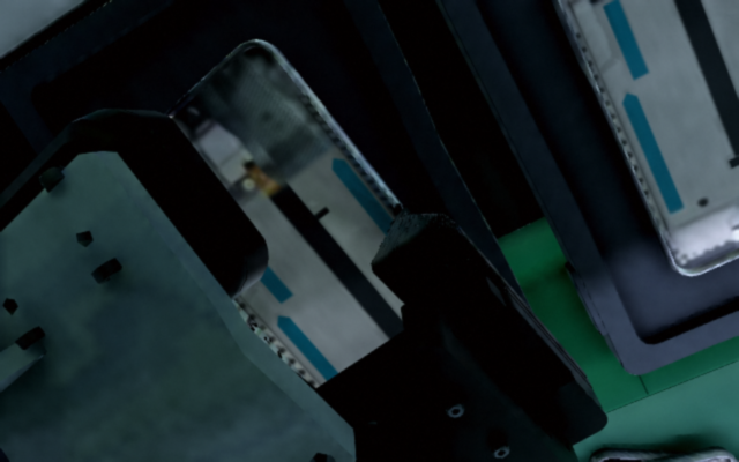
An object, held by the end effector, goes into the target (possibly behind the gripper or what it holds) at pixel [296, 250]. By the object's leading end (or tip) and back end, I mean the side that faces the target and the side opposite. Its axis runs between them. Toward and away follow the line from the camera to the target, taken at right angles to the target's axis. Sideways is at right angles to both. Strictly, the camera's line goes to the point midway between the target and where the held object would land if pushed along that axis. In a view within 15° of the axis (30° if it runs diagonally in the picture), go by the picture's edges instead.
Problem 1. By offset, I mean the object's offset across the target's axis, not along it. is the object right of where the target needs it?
yes
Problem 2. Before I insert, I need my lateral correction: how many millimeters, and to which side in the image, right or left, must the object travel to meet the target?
19.2 mm, left
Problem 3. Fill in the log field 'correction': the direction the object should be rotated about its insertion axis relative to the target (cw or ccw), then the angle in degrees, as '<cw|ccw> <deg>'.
cw 10
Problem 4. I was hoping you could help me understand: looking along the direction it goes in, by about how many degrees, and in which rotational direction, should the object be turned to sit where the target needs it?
10° clockwise
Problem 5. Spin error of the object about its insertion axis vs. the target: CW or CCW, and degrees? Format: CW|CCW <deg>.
CCW 10
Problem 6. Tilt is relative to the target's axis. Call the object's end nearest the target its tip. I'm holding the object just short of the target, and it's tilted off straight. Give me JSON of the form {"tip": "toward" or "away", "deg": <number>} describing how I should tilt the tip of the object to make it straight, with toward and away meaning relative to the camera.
{"tip": "away", "deg": 4}
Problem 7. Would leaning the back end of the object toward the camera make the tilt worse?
No
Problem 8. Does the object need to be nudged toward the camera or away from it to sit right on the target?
Away from it
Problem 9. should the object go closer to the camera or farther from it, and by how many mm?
farther from the camera, 11.8 mm
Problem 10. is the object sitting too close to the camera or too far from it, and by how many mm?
too close to the camera, 11.8 mm
